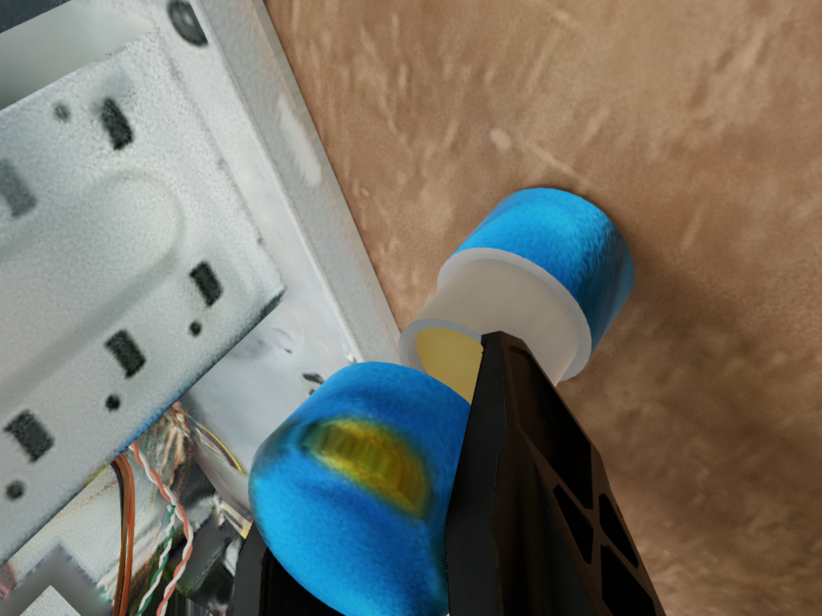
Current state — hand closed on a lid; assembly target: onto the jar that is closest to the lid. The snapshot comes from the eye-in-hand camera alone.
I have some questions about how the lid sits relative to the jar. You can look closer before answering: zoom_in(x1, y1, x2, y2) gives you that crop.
zoom_in(250, 166, 700, 616)
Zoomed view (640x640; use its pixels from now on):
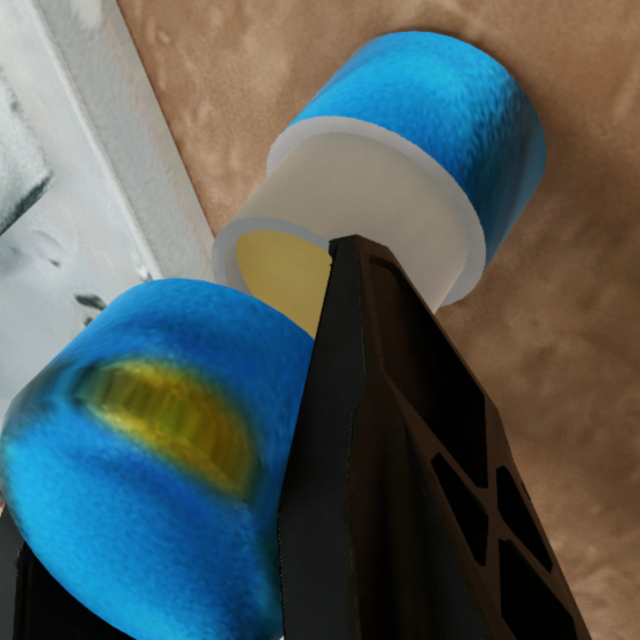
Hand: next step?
Tilt the lid's tail end 14.6° farther from the camera, pivoting on its leading end. Move the lid 5.9 mm farther from the camera. Then slide it straight on.
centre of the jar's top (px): (304, 304)
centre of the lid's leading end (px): (227, 409)
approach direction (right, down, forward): [0.54, -0.61, 0.57]
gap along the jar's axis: 20.2 mm
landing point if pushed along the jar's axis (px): (322, 283)
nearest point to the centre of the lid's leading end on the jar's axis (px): (211, 427)
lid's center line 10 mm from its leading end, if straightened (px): (172, 482)
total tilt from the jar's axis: 14.6°
